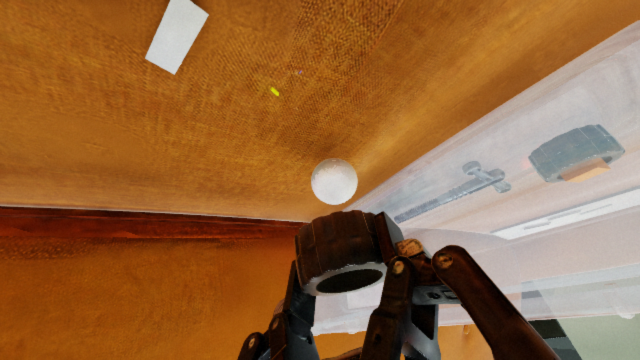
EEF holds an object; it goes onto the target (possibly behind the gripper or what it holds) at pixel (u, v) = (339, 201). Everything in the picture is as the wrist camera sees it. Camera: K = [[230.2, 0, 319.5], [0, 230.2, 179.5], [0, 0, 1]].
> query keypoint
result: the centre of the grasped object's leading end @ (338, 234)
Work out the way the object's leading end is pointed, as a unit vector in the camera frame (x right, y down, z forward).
[-0.16, -0.75, 0.64]
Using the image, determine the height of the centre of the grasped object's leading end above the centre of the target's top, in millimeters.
25.2
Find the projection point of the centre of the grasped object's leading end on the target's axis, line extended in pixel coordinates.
(347, 233)
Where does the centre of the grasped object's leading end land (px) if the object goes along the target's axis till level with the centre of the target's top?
(330, 201)
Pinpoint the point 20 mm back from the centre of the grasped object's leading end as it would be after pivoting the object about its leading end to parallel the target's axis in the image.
(345, 264)
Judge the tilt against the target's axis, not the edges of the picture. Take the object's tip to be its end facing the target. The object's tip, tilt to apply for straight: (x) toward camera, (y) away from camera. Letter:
x
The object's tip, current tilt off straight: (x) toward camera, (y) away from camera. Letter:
y
